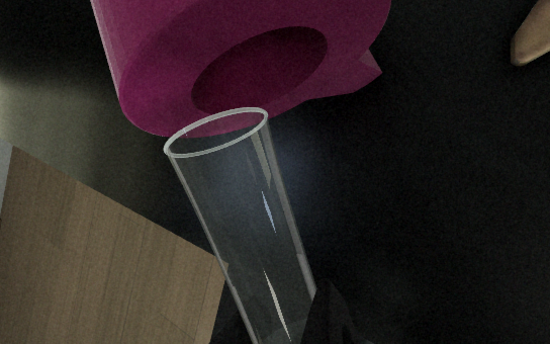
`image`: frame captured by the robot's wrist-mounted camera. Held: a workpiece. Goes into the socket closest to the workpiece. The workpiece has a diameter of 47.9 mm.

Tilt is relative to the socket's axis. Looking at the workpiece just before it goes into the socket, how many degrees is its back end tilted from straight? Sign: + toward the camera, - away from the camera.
-3°
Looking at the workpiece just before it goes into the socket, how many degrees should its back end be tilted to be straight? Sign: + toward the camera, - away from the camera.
+3°
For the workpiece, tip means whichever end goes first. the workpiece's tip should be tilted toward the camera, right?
no
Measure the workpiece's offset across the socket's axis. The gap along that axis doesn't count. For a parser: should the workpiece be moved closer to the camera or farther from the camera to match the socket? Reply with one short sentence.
It should be moved closer to the camera.
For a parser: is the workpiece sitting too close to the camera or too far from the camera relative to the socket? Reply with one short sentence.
It is too far from the camera.
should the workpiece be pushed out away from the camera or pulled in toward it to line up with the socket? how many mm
pulled in toward the camera, 26 mm
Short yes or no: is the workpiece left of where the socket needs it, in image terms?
Yes
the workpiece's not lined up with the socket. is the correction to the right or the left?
to the right
